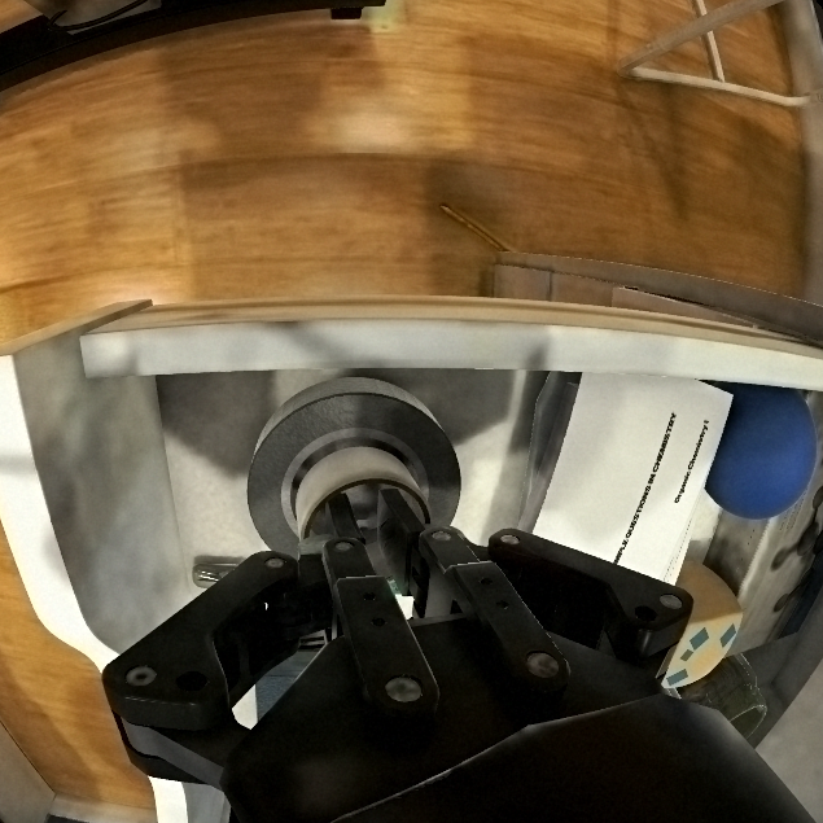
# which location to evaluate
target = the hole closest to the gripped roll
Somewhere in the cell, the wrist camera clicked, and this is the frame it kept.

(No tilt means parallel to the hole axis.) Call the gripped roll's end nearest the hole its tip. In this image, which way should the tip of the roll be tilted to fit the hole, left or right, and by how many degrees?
Right, 6 degrees
